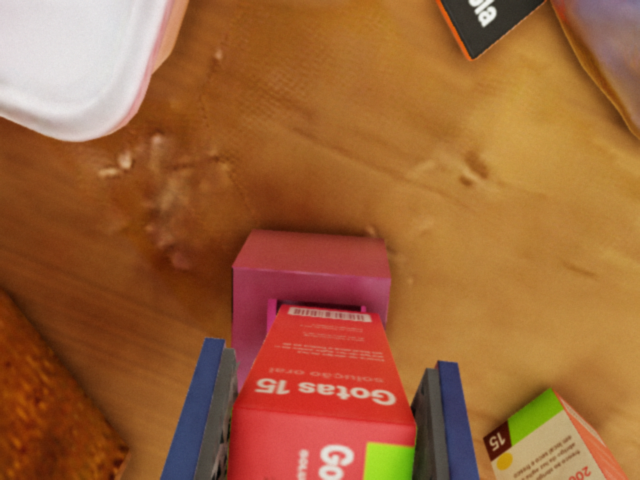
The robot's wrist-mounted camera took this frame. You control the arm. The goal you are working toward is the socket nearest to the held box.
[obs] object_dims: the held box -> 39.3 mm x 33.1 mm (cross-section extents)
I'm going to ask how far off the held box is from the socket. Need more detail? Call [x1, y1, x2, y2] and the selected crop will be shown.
[240, 220, 500, 480]
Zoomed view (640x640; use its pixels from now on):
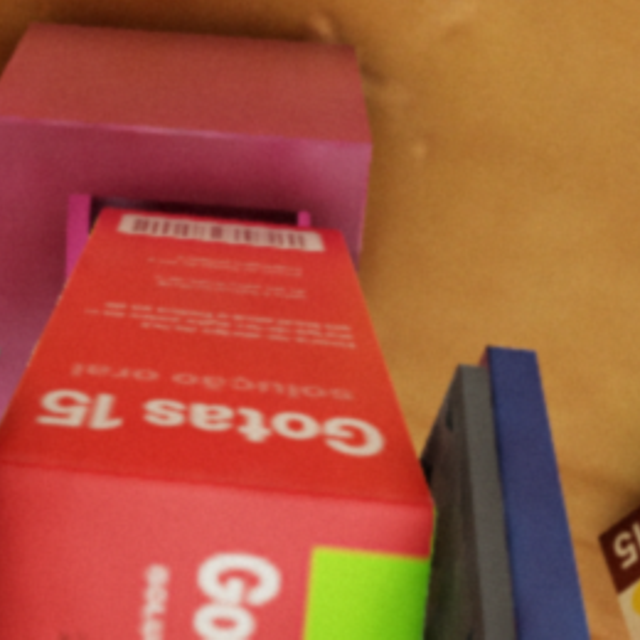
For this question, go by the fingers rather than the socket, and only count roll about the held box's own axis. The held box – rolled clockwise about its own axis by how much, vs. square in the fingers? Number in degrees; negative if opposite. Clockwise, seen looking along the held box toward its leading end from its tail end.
-1
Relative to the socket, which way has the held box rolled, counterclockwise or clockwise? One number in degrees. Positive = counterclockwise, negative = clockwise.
-1
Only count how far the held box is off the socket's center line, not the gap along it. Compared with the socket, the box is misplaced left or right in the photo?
Right
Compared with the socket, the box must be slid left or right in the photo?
Left
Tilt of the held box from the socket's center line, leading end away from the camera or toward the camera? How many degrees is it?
away, 14 degrees
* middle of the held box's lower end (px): (208,356)
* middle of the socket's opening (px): (181,328)
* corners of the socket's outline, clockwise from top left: (68,193), (310,212), (287,455), (61,437)
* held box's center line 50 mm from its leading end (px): (198,516)
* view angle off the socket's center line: 31 degrees
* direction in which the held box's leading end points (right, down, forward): [0.03, -0.09, 1.00]
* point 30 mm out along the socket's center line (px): (165,457)
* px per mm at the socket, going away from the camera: 6.1
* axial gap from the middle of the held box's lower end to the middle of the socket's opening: 7.4 mm
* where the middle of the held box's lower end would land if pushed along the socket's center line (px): (211,328)
